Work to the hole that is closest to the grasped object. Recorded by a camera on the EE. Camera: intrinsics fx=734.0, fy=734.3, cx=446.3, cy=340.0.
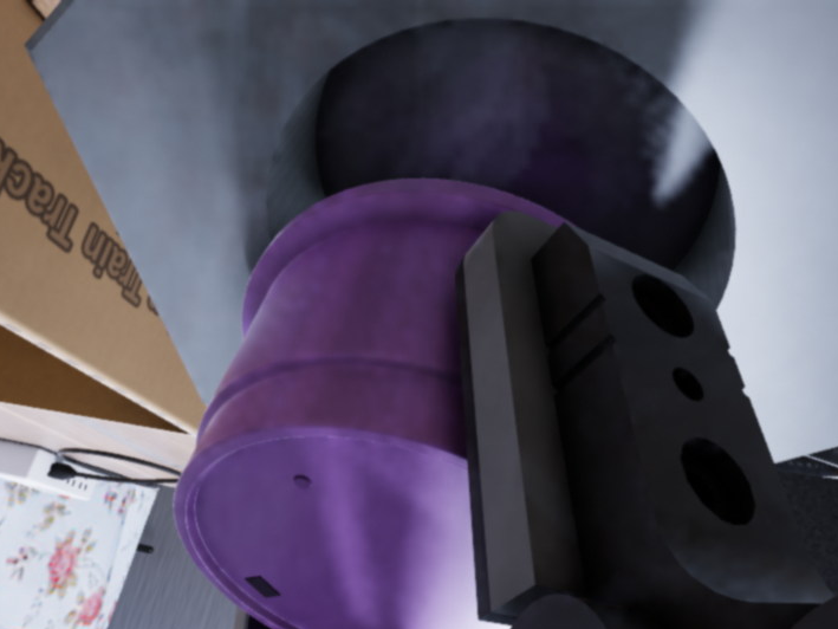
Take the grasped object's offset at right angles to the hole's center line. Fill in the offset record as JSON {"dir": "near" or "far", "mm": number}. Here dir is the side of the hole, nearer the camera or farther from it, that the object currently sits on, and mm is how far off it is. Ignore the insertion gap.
{"dir": "far", "mm": 16}

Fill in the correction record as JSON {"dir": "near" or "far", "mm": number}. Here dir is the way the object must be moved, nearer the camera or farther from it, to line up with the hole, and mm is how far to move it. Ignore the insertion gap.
{"dir": "near", "mm": 16}

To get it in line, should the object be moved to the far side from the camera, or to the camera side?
To the camera side, 16 mm.

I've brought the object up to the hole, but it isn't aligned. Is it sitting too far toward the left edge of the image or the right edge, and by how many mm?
The left edge, 2 mm

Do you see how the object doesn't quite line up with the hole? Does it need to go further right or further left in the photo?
It needs to go further right.

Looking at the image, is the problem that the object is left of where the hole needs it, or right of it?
It's left of it.
